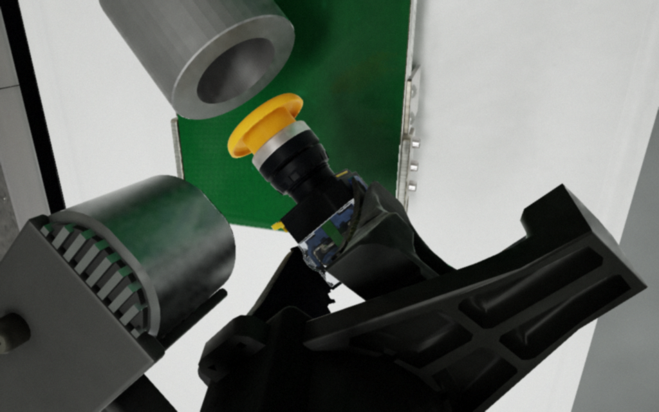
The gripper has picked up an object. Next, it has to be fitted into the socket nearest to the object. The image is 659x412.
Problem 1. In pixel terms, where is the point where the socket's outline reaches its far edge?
(248, 88)
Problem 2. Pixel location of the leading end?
(259, 118)
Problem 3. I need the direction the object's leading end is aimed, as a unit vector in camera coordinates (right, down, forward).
[-0.62, -0.78, 0.07]
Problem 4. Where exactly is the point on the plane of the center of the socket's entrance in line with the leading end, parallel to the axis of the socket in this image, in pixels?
(231, 80)
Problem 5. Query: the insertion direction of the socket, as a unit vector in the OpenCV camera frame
[-0.59, -0.79, 0.14]
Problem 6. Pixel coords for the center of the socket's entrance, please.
(237, 72)
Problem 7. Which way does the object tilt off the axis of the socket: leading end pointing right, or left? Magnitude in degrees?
1.6° left
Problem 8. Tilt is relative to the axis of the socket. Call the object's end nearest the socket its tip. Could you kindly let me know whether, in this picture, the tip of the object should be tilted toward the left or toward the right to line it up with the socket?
The tip should be tilted toward the right.
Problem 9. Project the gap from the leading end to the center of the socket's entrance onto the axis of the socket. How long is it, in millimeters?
21.4 mm
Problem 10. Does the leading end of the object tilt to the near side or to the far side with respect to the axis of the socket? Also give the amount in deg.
4.2° to the near side
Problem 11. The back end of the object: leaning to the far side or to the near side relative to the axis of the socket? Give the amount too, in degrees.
4.2° to the far side
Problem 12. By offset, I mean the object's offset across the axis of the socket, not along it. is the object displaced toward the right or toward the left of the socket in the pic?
toward the left
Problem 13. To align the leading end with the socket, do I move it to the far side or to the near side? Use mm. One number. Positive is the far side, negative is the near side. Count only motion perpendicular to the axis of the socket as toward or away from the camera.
-2.7
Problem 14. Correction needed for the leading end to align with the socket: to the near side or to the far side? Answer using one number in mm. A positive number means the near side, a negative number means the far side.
2.7
